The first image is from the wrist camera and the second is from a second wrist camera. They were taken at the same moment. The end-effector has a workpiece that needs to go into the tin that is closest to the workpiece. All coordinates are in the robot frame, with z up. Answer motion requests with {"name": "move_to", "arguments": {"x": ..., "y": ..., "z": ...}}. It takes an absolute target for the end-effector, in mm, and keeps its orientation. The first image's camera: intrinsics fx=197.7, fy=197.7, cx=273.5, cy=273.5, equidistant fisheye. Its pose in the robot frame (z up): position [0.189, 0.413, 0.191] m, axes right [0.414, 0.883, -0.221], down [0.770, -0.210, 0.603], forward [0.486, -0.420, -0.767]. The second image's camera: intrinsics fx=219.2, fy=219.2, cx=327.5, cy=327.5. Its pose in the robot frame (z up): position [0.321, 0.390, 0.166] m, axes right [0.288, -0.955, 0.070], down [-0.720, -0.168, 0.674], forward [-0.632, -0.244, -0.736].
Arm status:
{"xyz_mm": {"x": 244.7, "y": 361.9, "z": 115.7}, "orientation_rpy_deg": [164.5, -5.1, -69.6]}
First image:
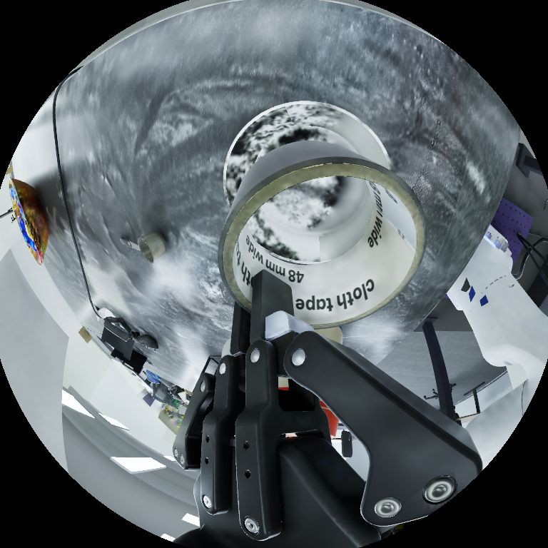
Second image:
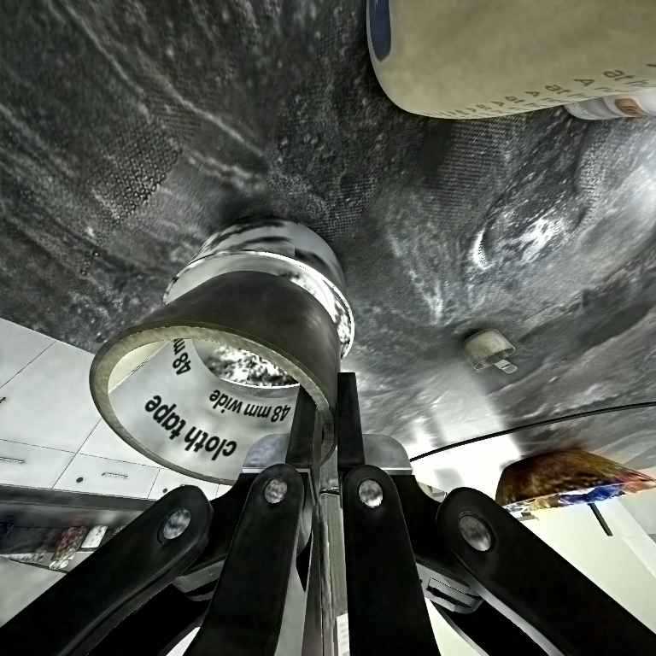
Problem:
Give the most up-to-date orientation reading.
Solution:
[164.5, -5.1, -69.6]
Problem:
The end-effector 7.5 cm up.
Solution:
{"name": "move_to", "arguments": {"x": 244.7, "y": 361.9, "z": 190.7}}
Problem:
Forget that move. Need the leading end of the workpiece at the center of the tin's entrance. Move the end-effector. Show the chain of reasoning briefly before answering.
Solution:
Now at {"x": 244.7, "y": 361.9, "z": 115.7}
Move by {"x": -11.6, "y": 0.0, "z": -19.5}
x: 244.7 - 11.6 = 233.1
y: 361.9 + 0.0 = 361.9
z: 115.7 - 19.5 = 96.2
Answer: {"name": "move_to", "arguments": {"x": 233.1, "y": 361.9, "z": 96.2}}
